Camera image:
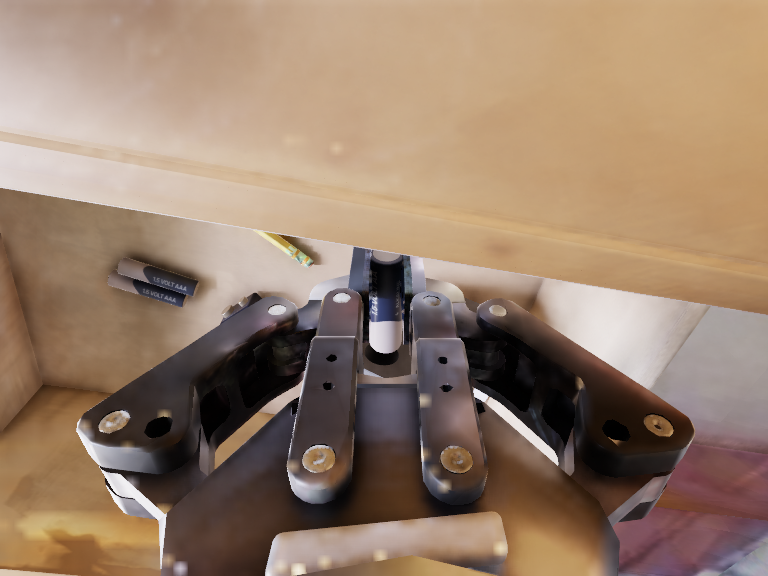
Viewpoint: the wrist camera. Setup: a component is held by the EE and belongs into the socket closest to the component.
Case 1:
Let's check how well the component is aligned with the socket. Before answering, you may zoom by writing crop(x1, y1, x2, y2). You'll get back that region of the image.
crop(300, 190, 480, 370)
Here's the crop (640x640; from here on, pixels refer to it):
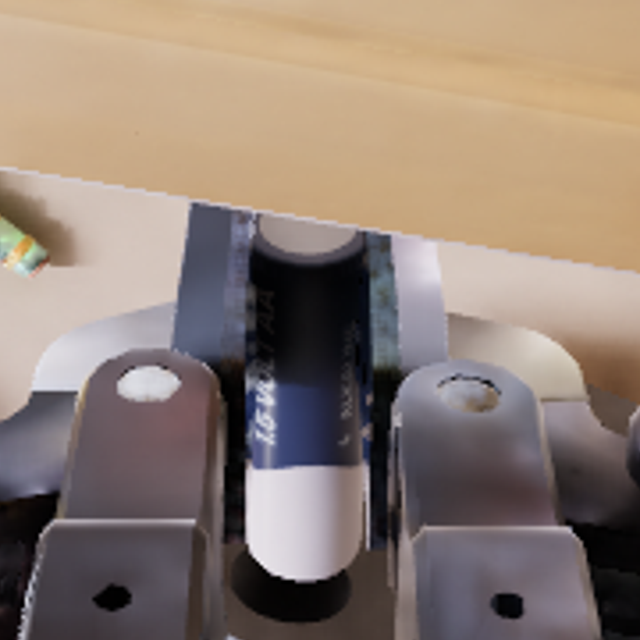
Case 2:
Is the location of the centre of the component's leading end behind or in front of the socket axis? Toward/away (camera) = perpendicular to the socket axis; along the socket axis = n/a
in front
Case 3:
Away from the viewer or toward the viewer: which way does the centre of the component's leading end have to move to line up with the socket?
away
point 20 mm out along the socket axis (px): (312, 460)
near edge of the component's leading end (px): (297, 588)
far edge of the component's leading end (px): (310, 505)
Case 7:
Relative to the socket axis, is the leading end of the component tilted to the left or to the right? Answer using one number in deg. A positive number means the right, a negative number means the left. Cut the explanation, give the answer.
7
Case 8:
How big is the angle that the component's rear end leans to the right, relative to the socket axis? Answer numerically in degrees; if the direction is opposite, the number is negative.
-7
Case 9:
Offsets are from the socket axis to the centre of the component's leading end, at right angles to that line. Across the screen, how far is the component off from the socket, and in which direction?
0.9 mm to the right
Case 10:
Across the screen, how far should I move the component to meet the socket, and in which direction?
0.9 mm to the left
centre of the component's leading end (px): (304, 545)
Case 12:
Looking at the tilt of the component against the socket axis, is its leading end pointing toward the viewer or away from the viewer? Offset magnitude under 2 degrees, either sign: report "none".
away
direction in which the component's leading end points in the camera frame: [-0.01, 0.75, 0.66]
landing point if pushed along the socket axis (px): (291, 612)
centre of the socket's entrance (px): (290, 581)
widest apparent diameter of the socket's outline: 124 px
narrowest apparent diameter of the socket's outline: 80 px
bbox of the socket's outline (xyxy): [228, 540, 351, 623]
